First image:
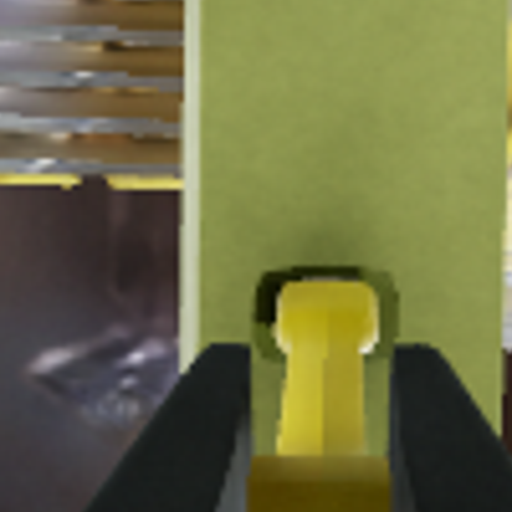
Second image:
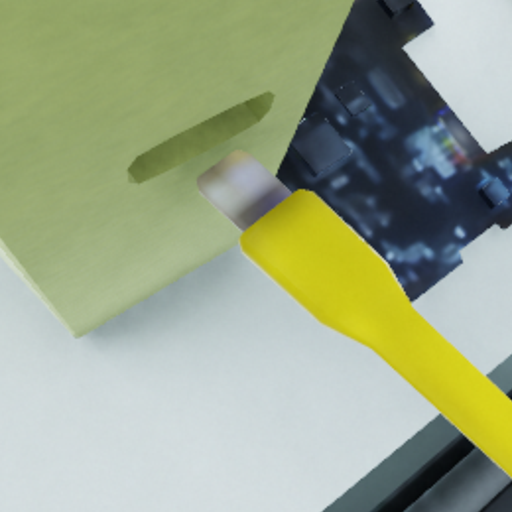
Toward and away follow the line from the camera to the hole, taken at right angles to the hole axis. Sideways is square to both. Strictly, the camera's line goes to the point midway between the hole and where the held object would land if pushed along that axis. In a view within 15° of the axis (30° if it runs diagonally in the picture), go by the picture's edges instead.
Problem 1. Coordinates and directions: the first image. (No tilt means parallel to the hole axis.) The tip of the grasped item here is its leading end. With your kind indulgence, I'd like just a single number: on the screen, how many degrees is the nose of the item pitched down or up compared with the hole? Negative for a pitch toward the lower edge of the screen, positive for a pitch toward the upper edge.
+5°
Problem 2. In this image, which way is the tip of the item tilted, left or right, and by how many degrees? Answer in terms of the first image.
Right, 7 degrees
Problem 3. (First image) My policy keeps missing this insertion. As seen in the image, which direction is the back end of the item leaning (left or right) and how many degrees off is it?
Left, 7 degrees
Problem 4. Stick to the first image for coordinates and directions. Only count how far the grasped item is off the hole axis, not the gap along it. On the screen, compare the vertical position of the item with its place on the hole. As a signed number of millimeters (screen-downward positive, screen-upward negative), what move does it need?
+3 mm
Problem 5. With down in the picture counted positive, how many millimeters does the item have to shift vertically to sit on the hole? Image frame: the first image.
3 mm
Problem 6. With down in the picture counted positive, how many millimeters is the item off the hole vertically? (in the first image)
-3 mm
